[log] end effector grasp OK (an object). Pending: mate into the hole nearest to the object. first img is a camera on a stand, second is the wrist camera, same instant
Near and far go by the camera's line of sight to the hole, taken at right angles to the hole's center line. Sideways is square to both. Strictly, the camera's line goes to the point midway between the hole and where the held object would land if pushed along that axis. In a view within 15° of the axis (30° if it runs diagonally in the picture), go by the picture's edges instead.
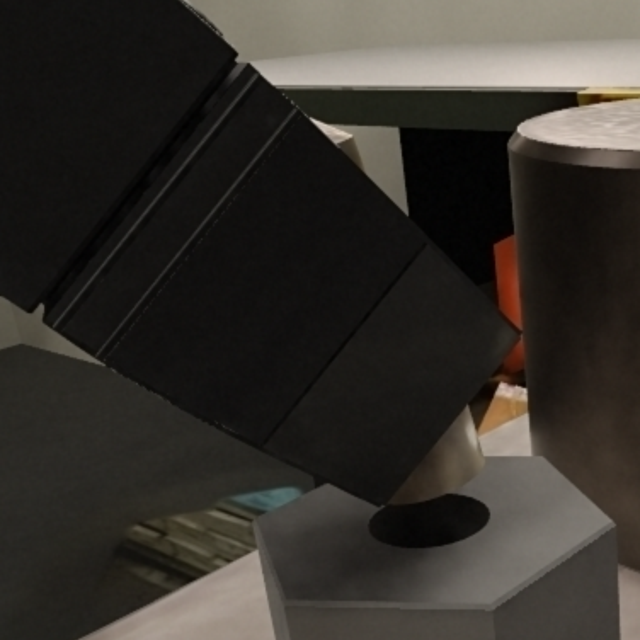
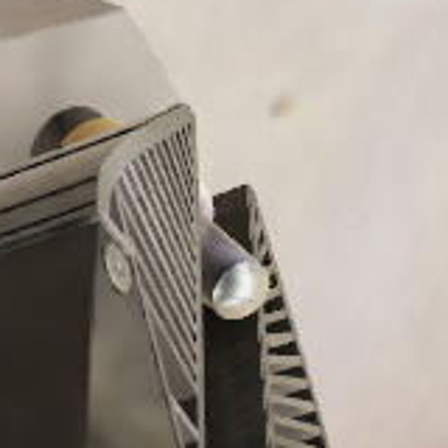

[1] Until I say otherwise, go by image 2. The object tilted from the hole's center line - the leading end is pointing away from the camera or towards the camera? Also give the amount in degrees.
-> Away, 6.7°

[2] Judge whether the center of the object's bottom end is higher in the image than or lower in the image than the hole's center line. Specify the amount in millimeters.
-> Higher, 0.5 mm

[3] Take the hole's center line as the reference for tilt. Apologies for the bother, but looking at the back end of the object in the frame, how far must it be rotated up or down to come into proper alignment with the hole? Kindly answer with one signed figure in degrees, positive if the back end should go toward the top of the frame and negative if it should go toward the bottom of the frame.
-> +8.5°
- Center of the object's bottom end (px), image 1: (427, 475)
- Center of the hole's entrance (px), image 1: (429, 519)
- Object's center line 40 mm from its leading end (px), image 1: (323, 160)
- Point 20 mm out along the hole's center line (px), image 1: (412, 372)
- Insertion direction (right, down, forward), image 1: [0.06, 0.90, 0.42]
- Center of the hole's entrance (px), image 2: (72, 155)
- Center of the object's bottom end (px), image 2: (97, 164)
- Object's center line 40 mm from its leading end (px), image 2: (234, 284)
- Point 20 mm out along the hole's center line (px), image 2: (151, 195)
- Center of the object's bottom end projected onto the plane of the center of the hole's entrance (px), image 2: (74, 153)
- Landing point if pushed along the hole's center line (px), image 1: (432, 518)

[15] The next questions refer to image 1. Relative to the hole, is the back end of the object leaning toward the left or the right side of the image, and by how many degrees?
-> Toward the left side, 10.8 degrees

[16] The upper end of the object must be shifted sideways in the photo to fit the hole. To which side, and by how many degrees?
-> Right, 10.8°
